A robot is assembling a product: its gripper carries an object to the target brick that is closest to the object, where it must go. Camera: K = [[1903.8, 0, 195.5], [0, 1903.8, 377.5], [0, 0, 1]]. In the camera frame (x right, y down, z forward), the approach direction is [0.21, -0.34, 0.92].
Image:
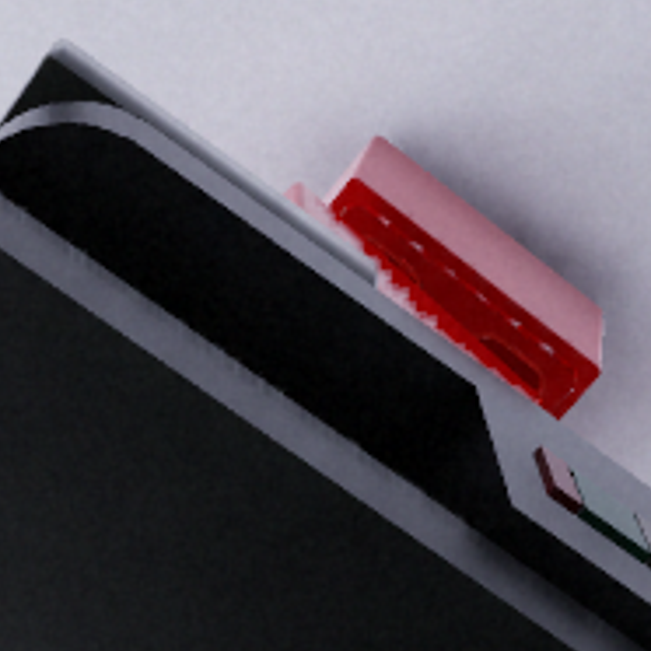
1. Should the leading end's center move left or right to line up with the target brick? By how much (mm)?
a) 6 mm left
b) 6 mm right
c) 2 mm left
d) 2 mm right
b
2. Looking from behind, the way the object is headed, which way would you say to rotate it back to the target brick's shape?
Counterclockwise.
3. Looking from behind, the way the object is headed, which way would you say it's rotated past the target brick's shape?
Clockwise.
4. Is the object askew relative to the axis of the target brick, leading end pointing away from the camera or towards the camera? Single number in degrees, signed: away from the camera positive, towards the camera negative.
4
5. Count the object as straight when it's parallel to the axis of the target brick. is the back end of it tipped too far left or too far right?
right
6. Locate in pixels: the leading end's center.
[306, 403]
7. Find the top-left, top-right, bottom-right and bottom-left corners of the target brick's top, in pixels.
[353, 197], [585, 380], [401, 579], [181, 409]
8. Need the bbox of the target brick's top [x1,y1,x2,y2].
[181, 197, 585, 579]
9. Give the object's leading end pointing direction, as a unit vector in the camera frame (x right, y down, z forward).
[0.03, -0.34, 0.94]
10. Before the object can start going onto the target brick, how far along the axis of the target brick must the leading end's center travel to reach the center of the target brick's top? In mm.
8 mm
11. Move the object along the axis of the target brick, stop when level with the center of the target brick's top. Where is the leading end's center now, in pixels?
[319, 373]
